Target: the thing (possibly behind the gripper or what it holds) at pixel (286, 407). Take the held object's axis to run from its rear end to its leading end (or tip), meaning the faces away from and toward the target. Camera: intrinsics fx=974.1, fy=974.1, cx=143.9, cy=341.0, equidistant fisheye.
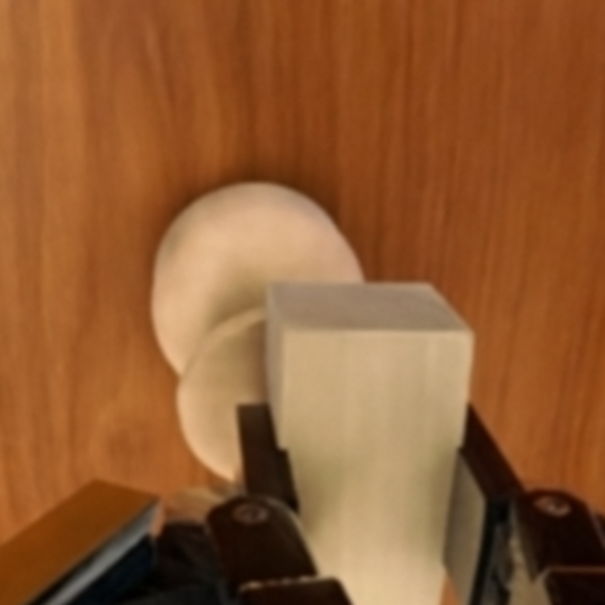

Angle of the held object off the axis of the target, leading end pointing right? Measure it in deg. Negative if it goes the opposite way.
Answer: 0

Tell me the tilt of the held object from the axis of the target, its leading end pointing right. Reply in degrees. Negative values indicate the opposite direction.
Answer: 0

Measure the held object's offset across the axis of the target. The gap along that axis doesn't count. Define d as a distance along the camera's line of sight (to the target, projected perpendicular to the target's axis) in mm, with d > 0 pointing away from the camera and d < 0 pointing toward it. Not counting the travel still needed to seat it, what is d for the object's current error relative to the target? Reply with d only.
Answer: 5

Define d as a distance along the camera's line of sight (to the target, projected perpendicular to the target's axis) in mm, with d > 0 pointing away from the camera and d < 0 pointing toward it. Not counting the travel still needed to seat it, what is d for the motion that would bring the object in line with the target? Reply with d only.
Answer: -5

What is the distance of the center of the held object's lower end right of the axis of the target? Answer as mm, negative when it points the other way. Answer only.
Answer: 8

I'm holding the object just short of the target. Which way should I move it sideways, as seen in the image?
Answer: Left.

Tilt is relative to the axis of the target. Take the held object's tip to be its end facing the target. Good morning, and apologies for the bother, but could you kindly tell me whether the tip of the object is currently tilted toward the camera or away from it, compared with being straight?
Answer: Away

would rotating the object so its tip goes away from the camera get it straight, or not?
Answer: no
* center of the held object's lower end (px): (340, 439)
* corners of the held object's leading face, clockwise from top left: (267, 280), (430, 282), (400, 576), (256, 577)
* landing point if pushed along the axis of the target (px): (332, 415)
